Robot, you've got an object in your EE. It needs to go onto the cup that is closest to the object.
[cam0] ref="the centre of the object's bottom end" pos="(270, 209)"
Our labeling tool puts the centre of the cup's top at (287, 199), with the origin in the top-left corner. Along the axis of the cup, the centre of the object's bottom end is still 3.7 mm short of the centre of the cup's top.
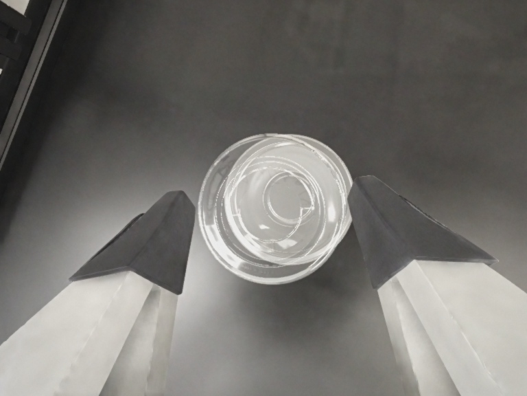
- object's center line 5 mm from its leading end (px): (269, 210)
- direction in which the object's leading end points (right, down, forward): [0.08, -0.03, 1.00]
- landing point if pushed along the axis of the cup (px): (271, 208)
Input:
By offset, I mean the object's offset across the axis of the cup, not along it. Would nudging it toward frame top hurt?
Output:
No
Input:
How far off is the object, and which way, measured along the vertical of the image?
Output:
3.0 mm toward the bottom
